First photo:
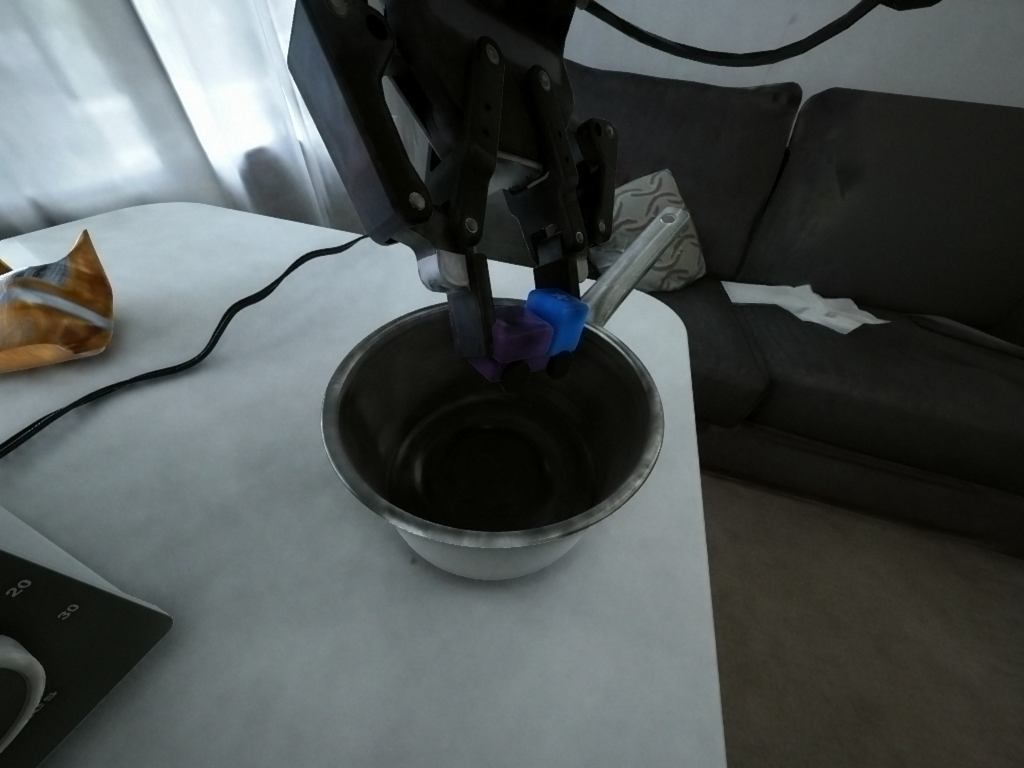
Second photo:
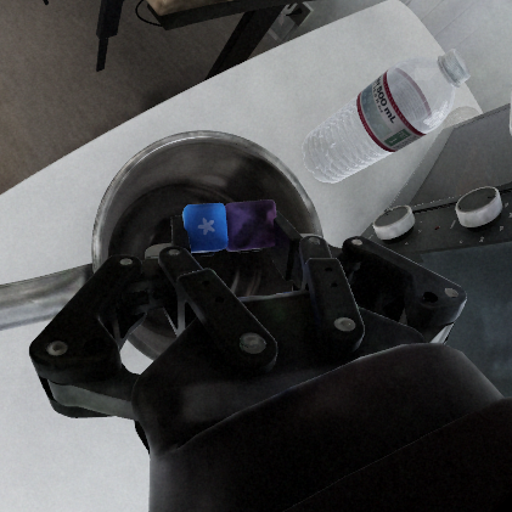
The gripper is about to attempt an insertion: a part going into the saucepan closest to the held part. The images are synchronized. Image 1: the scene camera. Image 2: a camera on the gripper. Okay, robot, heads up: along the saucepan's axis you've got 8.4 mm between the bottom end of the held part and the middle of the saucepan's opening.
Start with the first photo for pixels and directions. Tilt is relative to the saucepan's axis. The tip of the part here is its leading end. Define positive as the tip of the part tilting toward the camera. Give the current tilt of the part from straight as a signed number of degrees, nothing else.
11
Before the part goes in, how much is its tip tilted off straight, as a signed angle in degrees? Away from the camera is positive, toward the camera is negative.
-11°
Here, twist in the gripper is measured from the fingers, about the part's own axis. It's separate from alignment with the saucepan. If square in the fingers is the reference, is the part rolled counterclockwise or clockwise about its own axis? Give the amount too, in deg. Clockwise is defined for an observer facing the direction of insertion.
counterclockwise, 1°
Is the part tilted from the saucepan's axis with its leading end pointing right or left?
left
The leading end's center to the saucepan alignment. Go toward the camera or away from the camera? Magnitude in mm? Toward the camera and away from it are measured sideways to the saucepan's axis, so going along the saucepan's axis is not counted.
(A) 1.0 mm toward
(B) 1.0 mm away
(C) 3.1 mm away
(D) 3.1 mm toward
C
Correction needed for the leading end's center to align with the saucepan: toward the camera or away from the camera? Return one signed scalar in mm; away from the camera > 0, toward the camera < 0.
3.1
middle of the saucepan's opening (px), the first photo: [497, 379]
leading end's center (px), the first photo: [519, 371]
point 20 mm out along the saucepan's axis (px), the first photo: [498, 346]
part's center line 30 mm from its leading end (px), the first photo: [536, 310]
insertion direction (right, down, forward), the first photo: [-0.05, 0.72, 0.69]
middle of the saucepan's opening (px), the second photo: [226, 248]
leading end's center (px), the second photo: [222, 232]
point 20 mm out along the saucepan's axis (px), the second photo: [241, 243]
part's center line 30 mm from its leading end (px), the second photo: [232, 224]
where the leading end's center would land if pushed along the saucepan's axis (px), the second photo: [216, 234]
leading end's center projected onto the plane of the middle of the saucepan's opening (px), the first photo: [518, 385]
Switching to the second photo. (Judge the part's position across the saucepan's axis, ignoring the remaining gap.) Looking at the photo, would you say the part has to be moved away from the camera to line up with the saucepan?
Yes
